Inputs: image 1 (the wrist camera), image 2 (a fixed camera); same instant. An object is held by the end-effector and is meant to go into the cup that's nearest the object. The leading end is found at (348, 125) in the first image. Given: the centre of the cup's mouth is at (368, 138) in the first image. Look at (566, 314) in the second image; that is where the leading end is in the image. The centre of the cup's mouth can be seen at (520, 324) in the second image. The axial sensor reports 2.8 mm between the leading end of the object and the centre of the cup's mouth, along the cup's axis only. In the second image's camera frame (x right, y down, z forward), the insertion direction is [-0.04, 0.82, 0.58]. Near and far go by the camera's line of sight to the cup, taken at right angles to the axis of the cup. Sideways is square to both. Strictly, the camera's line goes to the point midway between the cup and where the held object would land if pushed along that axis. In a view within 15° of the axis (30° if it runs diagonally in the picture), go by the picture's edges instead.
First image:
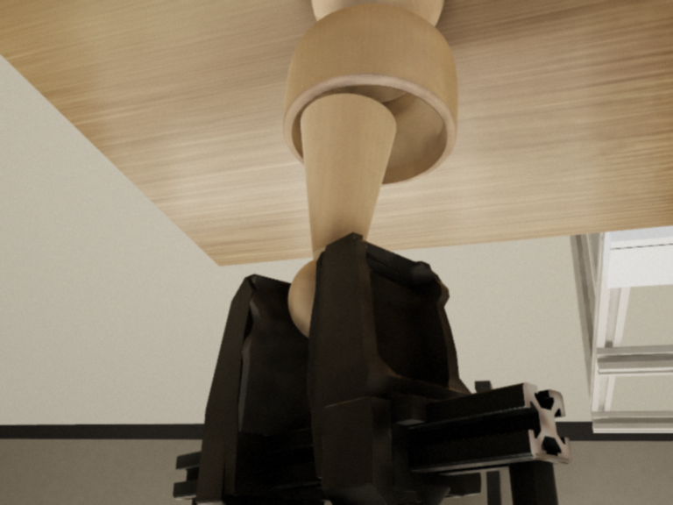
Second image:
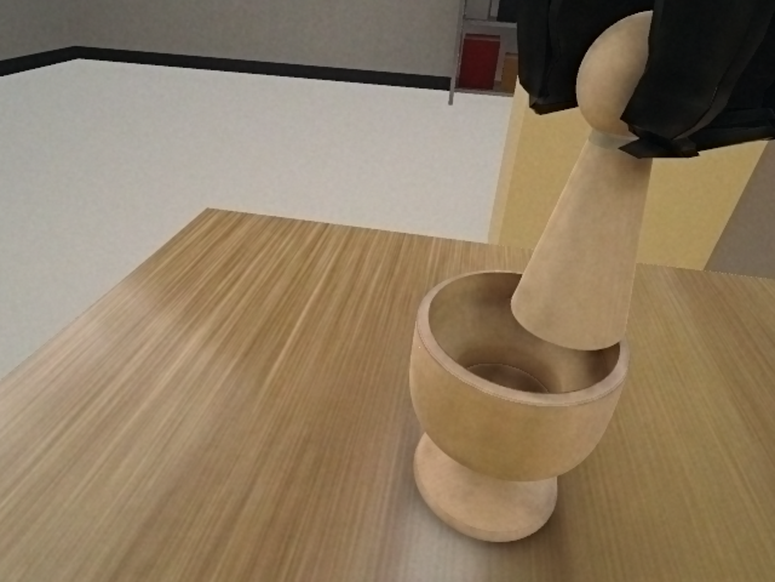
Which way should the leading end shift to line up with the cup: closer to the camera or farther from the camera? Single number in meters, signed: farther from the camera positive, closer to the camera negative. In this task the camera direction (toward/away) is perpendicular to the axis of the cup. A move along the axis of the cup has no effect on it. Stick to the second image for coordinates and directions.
-0.0049

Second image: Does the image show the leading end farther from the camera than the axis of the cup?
Yes
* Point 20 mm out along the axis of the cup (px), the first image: (365, 200)
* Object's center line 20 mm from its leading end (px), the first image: (342, 189)
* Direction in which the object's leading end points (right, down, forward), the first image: [0.08, -0.88, 0.47]
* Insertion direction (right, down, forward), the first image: [0.07, -0.88, 0.47]
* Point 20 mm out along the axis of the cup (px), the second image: (540, 248)
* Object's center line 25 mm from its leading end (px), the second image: (598, 213)
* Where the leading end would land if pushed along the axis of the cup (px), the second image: (563, 323)
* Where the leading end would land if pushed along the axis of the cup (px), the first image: (349, 117)
